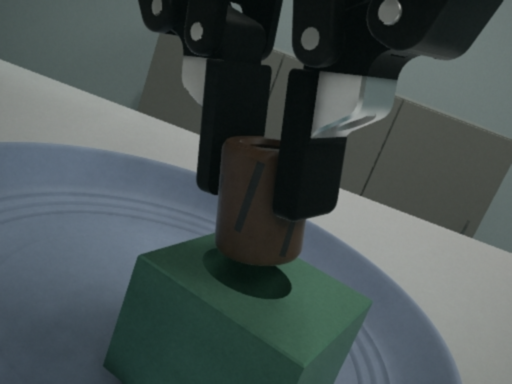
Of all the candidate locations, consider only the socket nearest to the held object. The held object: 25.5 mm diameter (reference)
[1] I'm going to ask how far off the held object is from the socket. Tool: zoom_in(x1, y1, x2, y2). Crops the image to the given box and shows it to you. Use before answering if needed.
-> zoom_in(110, 110, 360, 360)
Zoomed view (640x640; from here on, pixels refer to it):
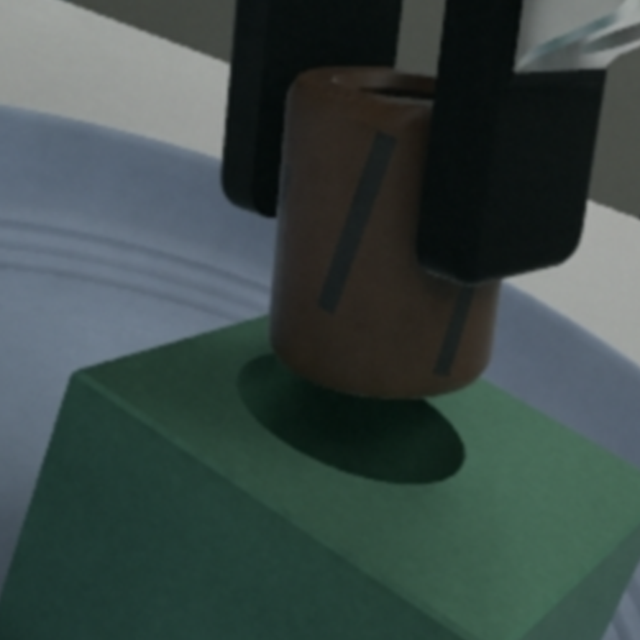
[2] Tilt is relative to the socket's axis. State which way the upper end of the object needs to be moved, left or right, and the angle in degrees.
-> Right, 14 degrees
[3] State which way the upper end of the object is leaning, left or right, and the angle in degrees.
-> Left, 14 degrees
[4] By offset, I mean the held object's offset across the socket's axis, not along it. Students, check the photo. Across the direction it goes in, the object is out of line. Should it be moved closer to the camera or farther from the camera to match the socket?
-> Closer
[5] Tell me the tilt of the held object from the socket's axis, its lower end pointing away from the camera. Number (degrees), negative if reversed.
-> -1
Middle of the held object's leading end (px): [378, 358]
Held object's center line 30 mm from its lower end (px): [405, 99]
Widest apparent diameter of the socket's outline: 242 px
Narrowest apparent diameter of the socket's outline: 104 px
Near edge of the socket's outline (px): [331, 466]
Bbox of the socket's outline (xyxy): [236, 352, 464, 484]
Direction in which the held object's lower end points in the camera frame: [-0.10, 0.96, 0.25]
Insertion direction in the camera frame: [-0.34, 0.90, 0.28]
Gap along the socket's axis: 7 mm
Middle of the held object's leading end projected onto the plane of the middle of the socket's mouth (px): [357, 410]
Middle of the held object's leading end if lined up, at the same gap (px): [372, 361]
